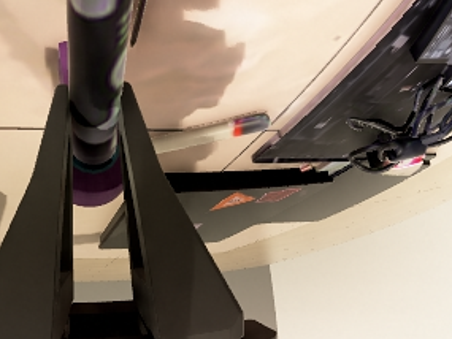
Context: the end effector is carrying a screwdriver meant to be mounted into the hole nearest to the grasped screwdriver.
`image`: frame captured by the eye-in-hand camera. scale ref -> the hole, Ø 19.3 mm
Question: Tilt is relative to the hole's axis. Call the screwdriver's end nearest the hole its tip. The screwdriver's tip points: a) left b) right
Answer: b

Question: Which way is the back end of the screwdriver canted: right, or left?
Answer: It's canted left.

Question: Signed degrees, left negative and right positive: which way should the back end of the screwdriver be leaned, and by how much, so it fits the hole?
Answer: +4°
